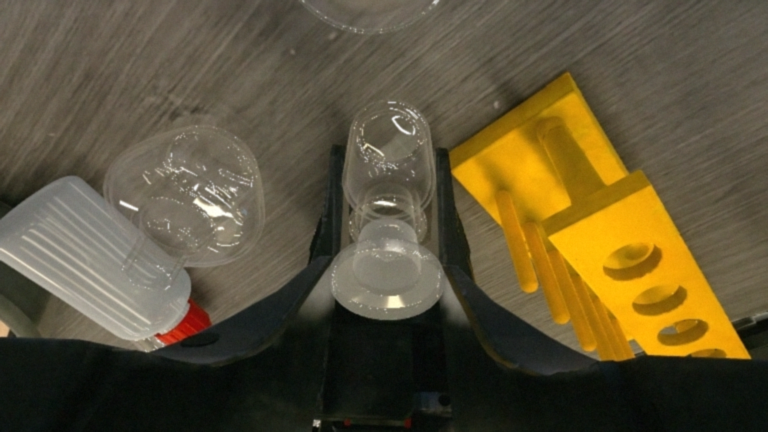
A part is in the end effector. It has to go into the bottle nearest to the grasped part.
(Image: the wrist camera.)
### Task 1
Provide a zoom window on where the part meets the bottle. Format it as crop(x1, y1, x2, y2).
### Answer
crop(300, 130, 490, 320)
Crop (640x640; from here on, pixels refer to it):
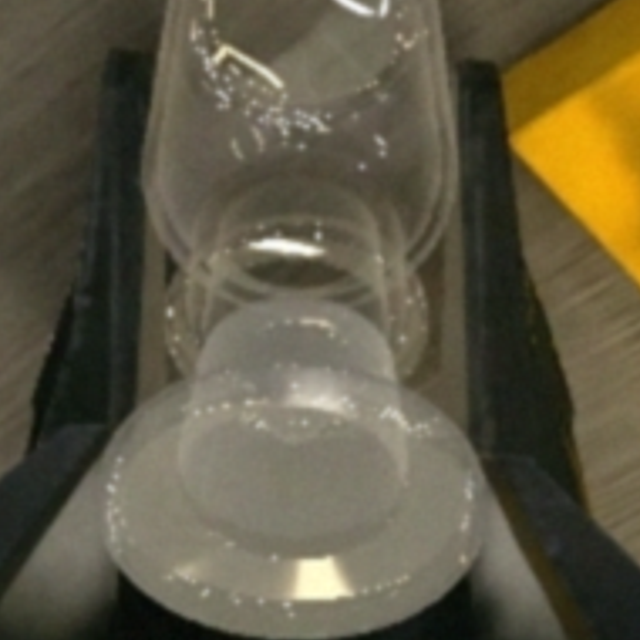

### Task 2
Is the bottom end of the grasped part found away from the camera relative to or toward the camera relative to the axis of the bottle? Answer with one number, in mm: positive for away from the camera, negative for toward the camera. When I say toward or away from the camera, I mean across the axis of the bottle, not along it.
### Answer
-11.3

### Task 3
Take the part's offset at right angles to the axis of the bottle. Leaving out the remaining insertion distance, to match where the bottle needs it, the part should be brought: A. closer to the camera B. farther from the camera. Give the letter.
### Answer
B

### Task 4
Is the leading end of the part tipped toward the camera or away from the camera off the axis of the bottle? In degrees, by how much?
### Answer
Away, 1°
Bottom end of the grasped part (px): (296, 369)
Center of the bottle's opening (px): (295, 335)
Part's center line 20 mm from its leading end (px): (291, 507)
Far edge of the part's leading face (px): (295, 437)
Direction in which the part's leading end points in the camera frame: [0.04, -0.64, 0.77]
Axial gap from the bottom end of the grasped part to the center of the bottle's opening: 17.7 mm
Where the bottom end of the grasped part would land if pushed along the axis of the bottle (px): (298, 265)
